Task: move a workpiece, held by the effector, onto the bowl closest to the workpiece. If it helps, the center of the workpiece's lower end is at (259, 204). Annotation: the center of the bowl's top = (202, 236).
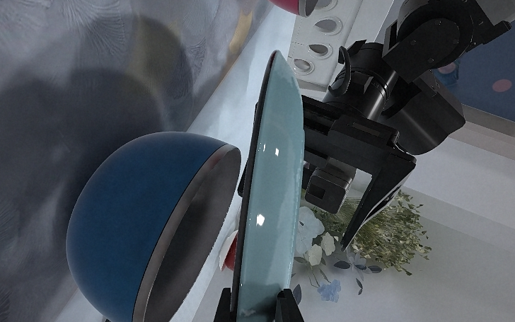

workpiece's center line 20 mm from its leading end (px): (292, 208)
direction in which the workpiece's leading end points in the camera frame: [-0.99, -0.11, 0.09]
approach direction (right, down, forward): [-0.92, -0.37, 0.13]
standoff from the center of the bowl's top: 27 mm
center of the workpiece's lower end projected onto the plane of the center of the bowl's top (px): (220, 187)

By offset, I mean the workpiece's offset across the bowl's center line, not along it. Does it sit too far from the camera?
No.

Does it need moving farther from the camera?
Yes.

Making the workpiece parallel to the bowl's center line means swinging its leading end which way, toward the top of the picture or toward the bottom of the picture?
up

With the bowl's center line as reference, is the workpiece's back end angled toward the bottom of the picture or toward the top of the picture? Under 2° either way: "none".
up

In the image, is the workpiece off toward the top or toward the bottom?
Top
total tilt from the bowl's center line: 15.4°
